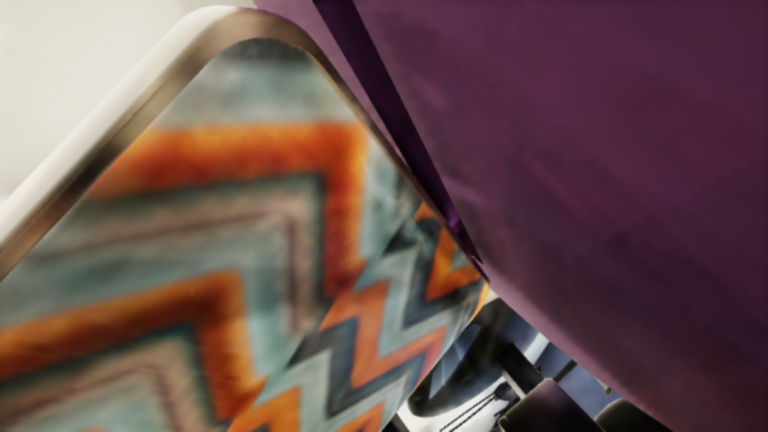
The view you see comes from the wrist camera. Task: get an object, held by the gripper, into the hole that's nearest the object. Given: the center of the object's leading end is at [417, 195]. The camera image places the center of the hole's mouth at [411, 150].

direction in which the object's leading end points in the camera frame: [0.65, -0.76, 0.07]
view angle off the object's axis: 80°
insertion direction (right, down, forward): [0.75, -0.66, 0.04]
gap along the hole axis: 5 mm
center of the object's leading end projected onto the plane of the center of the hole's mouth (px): [439, 176]
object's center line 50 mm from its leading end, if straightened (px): [203, 382]

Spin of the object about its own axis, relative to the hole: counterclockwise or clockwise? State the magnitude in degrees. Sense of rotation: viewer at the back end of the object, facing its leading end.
0°

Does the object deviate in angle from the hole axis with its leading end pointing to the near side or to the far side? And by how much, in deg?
far side, 2°

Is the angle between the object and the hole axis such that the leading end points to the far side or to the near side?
far side

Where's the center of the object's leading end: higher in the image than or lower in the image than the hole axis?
lower

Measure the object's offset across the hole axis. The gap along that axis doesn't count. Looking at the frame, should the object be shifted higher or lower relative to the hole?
Higher

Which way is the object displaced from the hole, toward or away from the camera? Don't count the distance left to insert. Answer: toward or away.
toward

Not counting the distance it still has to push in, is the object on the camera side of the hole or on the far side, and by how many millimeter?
On the camera side, 3 mm.
